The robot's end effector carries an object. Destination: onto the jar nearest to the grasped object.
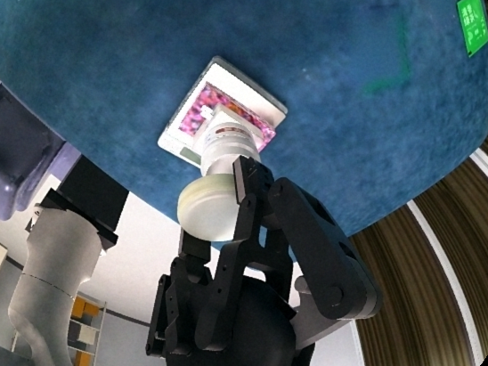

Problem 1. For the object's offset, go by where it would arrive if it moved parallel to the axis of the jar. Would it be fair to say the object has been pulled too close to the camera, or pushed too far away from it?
pulled
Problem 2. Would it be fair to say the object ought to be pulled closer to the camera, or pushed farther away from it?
pushed
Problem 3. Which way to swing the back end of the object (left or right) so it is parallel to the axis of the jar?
left
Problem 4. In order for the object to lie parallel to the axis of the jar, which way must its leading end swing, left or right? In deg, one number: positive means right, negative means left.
+3
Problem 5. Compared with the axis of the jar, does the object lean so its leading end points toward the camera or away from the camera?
toward
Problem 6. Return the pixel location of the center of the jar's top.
[232, 177]
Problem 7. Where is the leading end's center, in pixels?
[219, 204]
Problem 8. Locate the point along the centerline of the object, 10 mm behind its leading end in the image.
[221, 216]
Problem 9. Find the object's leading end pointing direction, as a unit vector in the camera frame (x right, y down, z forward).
[-0.06, -0.68, 0.74]
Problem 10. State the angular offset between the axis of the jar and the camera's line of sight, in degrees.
40°
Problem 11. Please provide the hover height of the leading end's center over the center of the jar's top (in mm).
29.6 mm
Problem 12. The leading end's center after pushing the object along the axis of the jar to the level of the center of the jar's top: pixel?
[219, 175]
